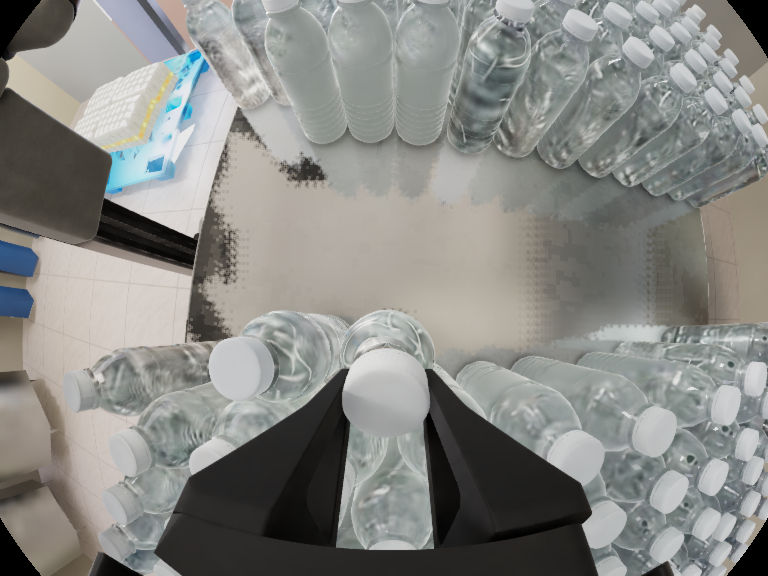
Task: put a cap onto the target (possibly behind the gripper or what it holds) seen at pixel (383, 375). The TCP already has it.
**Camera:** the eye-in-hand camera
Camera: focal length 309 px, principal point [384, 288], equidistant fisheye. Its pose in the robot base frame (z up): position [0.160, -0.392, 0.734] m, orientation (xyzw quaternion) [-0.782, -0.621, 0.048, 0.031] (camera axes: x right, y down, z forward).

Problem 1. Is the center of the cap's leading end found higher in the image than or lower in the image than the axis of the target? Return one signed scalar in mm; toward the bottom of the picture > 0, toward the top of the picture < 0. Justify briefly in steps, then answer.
Leading end at [387, 383], target at [383, 375]
Gap along the axis ≈ 13.9 mm
Pushed straight on, it lands at [388, 376]
Its miss has a component of 1.2 px toward the bottom of the picture
Scale that way ≈ 2.44 px/mm
Offset = 1.2 / 2.44 = 0.5 mm
Answer: +0.5

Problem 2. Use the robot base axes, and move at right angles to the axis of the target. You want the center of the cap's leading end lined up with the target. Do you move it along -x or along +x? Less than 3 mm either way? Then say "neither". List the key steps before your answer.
Move right ≈ -1.8 mm, along [0.22, 0.97, 0.00]
Move toward the bottom of the picture ≈ -0.5 mm, along [0.97, -0.22, 0.00]
x: -1.8 × 0.22 + -0.5 × 0.97 = -0.9 mm
Answer: neither

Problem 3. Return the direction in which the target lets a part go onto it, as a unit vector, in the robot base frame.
[0.00, 0.00, -1.00]

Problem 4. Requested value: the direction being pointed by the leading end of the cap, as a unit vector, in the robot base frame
[-0.32, 0.09, -0.94]

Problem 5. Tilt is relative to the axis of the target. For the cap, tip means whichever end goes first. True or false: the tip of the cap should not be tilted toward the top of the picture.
True

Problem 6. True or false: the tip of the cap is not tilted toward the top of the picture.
False
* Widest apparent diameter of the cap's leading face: 80 px
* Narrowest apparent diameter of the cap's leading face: 67 px
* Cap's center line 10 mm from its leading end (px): [385, 399]
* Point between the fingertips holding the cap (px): [387, 381]
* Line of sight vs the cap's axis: 31°
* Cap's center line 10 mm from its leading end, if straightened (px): [386, 389]
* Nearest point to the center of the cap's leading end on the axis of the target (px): [382, 382]
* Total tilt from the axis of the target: 20°
